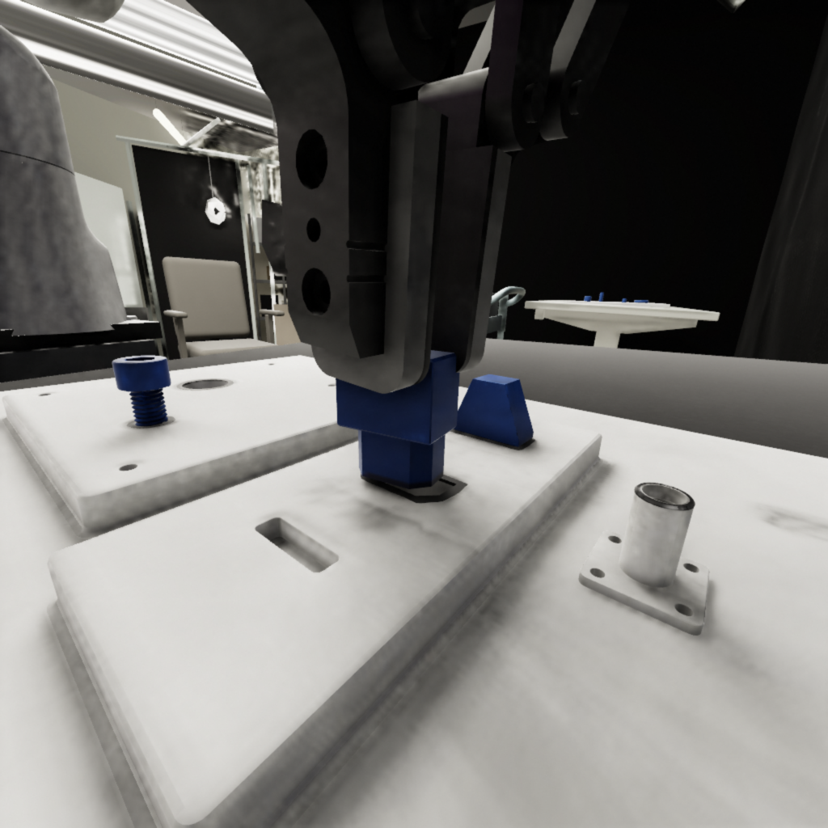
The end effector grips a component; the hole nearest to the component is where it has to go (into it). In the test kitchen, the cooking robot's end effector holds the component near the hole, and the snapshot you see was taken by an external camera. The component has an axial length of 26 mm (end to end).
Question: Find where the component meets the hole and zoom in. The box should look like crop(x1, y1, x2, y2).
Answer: crop(280, 340, 500, 560)
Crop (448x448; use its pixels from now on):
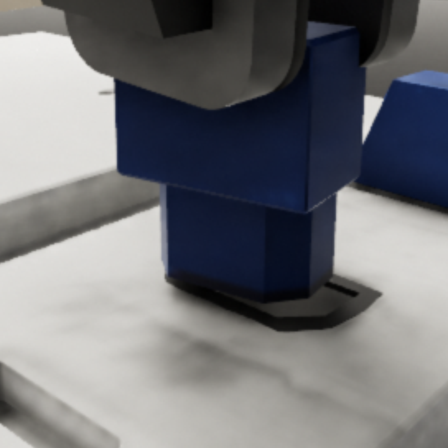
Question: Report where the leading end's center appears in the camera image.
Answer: (237, 272)
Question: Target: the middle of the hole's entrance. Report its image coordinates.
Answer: (262, 282)
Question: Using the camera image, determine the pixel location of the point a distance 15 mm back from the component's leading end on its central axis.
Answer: (239, 132)
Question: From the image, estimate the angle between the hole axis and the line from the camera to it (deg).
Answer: 63°
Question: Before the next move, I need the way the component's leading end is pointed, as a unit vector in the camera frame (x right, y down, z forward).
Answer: [-0.02, 0.96, 0.29]
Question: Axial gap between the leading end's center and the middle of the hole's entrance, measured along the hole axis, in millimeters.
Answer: 2 mm
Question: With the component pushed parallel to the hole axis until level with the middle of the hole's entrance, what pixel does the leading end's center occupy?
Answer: (237, 291)
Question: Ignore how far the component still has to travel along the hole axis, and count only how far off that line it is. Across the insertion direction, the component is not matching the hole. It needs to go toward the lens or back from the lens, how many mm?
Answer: Back from the lens, 2 mm.
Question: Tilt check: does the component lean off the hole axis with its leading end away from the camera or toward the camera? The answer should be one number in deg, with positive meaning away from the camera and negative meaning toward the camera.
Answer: -1
